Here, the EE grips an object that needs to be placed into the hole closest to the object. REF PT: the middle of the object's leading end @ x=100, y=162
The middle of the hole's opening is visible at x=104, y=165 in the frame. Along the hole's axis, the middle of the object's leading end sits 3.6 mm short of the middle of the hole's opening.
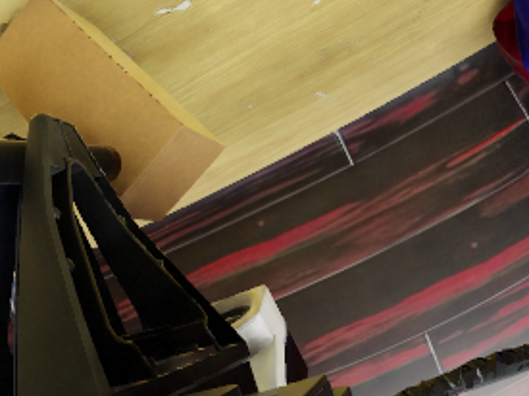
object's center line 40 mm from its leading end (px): x=13, y=161
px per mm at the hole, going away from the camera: 2.6
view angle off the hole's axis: 32°
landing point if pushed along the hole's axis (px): x=106, y=164
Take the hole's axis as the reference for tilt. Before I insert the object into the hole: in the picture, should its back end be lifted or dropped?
Lifted
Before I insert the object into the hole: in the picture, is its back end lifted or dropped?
Dropped
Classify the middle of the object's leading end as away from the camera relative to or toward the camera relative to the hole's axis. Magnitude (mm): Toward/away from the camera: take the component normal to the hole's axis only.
toward, 0.8 mm
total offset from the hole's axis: 0.9 mm
